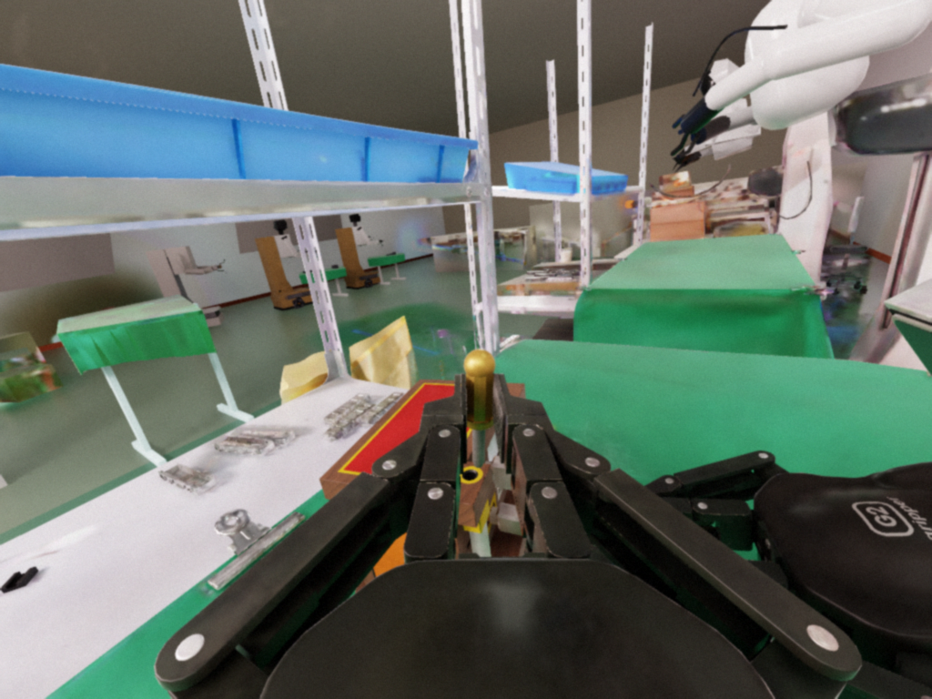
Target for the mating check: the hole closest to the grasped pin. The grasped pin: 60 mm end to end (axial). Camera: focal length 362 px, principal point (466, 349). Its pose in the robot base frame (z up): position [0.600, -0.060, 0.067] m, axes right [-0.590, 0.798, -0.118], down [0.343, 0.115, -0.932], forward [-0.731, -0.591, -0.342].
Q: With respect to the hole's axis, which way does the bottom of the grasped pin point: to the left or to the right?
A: left
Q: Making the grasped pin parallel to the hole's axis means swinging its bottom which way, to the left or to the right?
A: right
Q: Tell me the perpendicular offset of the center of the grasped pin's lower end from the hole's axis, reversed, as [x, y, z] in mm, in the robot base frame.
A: [0.3, -6.0, 0.0]
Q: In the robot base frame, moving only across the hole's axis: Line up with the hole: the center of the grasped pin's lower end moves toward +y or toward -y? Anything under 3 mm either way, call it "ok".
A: -y
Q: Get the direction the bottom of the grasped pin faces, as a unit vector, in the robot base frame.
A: [0.08, -0.09, -0.99]
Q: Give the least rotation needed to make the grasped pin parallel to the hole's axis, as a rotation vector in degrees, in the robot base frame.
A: [5, 5, 0]
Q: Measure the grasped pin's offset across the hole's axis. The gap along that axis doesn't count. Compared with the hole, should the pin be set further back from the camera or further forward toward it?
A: Further back
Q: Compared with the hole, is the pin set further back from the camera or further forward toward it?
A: Further forward
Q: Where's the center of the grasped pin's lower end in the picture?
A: (478, 465)
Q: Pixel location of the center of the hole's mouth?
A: (470, 474)
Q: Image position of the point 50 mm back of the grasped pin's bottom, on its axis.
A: (479, 371)
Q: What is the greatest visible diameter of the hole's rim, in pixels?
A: 14 px
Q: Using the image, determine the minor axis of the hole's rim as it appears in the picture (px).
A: 9 px
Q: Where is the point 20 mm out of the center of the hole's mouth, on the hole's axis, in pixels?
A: (465, 441)
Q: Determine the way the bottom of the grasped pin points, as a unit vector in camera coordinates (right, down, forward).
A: [0.00, 0.94, 0.33]
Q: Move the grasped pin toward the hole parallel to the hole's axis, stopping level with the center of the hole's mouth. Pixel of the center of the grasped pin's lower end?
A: (480, 478)
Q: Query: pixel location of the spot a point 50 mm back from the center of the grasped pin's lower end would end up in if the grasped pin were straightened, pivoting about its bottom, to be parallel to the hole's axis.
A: (466, 372)
